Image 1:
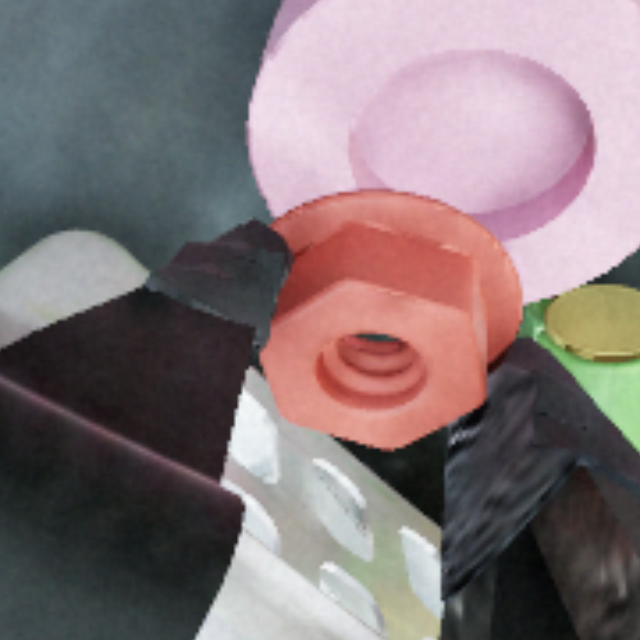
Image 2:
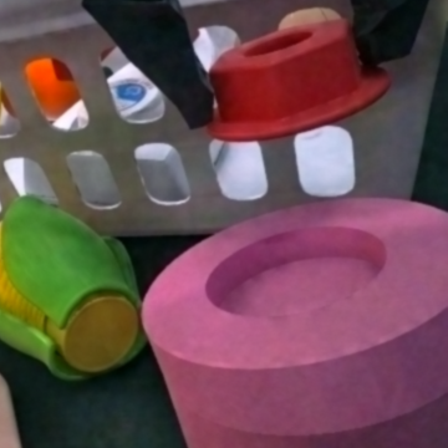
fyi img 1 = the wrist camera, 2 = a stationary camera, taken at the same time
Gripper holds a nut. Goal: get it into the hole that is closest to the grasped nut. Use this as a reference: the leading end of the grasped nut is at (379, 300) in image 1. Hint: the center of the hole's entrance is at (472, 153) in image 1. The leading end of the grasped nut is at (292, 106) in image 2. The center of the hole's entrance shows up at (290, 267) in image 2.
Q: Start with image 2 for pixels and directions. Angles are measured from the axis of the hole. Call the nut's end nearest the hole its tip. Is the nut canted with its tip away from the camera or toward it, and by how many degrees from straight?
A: Tip away from the camera, 3°
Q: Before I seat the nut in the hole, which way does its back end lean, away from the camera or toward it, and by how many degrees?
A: Toward the camera, by 3 degrees.
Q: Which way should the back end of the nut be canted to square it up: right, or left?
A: It should be canted left.
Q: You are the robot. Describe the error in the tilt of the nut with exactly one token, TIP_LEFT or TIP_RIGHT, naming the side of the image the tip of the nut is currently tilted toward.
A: TIP_LEFT
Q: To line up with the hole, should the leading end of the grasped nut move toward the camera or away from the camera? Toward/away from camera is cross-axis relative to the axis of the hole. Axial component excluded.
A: Toward
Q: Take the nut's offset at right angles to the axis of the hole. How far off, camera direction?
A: 6 mm too far from the camera.
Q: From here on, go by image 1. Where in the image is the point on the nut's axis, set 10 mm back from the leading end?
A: (372, 356)
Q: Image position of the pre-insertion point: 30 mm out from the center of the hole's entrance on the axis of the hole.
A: (472, 303)
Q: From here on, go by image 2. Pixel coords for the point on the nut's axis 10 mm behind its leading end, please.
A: (280, 58)
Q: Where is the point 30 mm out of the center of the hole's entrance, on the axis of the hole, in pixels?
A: (245, 132)
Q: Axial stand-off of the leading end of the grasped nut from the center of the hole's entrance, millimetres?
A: 30 mm
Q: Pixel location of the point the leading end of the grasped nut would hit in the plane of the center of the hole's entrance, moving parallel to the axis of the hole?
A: (334, 243)
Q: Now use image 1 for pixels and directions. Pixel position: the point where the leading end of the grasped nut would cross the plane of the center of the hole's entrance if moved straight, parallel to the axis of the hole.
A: (393, 148)
